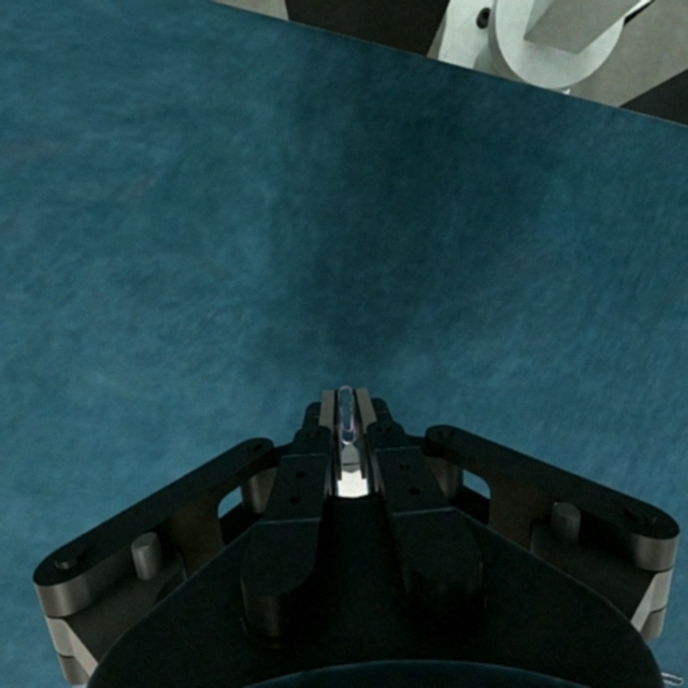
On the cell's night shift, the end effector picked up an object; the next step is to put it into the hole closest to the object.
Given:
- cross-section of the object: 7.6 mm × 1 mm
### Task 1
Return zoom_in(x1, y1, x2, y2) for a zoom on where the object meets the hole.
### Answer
zoom_in(300, 380, 420, 500)
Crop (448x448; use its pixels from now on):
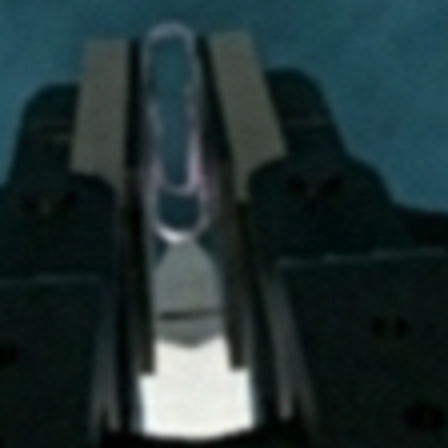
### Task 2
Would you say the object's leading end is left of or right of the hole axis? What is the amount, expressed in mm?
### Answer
Left, 0.4 mm
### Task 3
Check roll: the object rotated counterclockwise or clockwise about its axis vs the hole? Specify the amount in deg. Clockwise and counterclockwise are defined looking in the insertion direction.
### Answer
Hard to tell from this view: probably between 32° clockwise and 3° clockwise. A closer look or another angle would help.
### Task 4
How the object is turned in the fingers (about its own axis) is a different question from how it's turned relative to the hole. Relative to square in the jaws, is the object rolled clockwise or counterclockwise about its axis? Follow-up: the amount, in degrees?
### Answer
Can't tell exactly from this view: somewhere between 18° clockwise and 12° counterclockwise. A closer look or another angle would help.
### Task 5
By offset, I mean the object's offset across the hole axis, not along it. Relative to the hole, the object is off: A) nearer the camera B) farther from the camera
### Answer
A
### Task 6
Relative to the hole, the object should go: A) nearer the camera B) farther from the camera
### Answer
B
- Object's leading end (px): [180, 240]
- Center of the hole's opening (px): [189, 314]
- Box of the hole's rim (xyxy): [157, 307, 221, 321]
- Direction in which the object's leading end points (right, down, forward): [0.06, 0.97, 0.24]
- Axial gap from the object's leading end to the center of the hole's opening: 14.8 mm
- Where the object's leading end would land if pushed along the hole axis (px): [188, 344]
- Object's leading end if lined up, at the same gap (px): [181, 214]
